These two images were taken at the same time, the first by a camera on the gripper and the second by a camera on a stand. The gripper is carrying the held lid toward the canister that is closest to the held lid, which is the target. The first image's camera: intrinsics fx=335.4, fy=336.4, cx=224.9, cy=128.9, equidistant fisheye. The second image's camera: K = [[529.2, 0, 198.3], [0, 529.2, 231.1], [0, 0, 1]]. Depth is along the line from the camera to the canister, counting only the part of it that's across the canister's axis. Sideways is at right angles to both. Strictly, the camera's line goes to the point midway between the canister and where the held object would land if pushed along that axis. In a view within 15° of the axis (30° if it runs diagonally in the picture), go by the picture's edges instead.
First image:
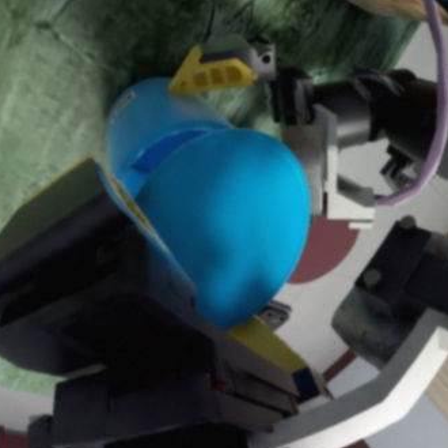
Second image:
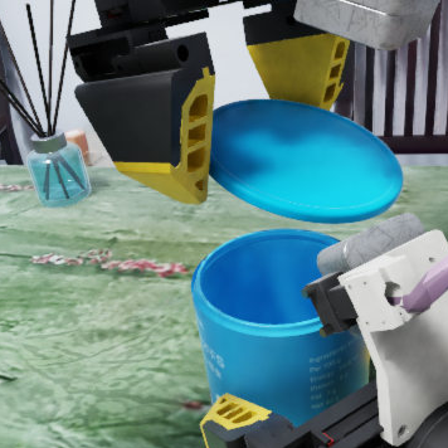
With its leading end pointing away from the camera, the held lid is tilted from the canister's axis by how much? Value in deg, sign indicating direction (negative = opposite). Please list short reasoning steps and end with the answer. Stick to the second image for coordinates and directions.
Leading end at (297, 157)
10 mm back along its center line: (302, 139)
If it were straight, that would be at (296, 138)
The difference has a component of 1.1 px toward the camera
At about 0.79 px/mm, that's 1.1 / 0.79 = 1.4 mm
Its back end leans asin(1.4 / 10) = 8° that way, so its leading end points away from the camera
Answer: 8
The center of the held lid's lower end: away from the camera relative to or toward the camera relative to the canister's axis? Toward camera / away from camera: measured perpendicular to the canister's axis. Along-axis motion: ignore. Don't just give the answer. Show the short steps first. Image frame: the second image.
The second image: leading end at (297, 157), canister at (278, 271)
The first image: leading end at (227, 239), canister at (191, 194)
Let g be the gap along the axis, d the offset away from the second image's camera, and s the offset to the right in the second image
s ≈ 13.3 mm
In the second image it looks 54.3 mm out along the axis: 0.81 g + 0.58 d - 0.02 s = 54.3
In the first image it looks 25.4 mm out along the axis: 0.59 g - 0.57 d - 0.57 s = 25.4
Solving: g = 62.5 mm, d = 6.8 mm
Answer: Away
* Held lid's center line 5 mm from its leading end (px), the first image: (234, 243)
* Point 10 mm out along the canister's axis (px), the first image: (196, 203)
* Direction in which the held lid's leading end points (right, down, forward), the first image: [-0.57, -0.12, 0.81]
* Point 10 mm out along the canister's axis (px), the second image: (276, 255)
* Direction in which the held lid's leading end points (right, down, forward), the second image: [-0.15, 0.75, 0.64]
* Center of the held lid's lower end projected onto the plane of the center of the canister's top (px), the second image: (302, 262)
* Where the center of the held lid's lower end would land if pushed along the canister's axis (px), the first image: (190, 174)
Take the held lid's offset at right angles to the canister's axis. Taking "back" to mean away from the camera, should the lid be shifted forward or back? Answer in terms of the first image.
back
